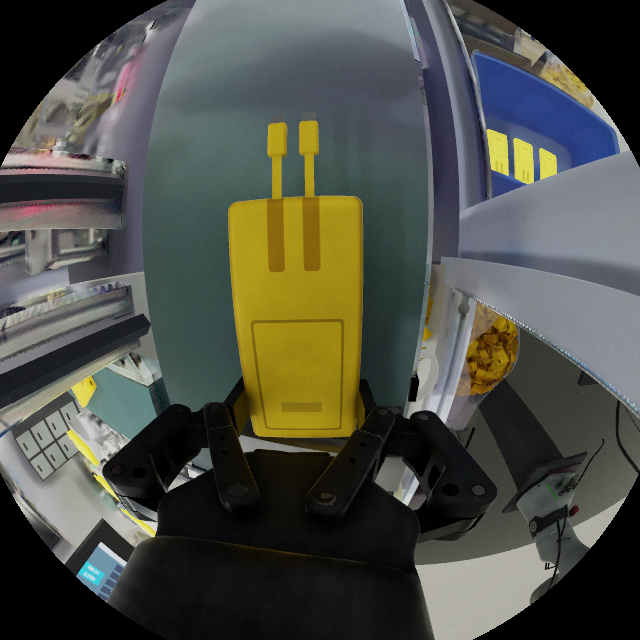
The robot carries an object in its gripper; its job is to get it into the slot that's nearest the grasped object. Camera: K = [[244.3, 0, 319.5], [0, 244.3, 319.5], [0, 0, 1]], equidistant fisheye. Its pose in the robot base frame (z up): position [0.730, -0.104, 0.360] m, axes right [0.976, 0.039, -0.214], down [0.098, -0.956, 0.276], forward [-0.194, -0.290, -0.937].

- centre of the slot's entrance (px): [304, 430]
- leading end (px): [304, 432]
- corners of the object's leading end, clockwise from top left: [259, 424], [351, 424], [354, 438], [255, 437]
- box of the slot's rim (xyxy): [250, 412, 359, 447]
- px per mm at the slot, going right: 1.4
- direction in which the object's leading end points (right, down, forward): [0.02, 0.96, 0.28]
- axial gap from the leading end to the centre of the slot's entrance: 1.4 mm
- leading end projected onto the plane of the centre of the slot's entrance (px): [304, 433]

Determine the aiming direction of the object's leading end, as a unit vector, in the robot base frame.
[0.06, -1.00, 0.00]

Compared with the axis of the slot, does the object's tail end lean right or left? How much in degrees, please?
left, 0.6 degrees

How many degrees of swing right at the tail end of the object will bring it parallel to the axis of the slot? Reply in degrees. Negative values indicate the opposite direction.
0.6

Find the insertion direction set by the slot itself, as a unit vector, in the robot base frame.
[0.05, -1.00, 0.00]

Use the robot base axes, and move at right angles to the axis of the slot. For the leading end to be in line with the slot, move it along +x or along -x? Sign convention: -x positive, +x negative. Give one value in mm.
1.0

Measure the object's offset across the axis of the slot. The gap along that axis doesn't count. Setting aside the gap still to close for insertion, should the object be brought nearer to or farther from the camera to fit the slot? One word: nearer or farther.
farther

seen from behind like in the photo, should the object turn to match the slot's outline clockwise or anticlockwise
clockwise
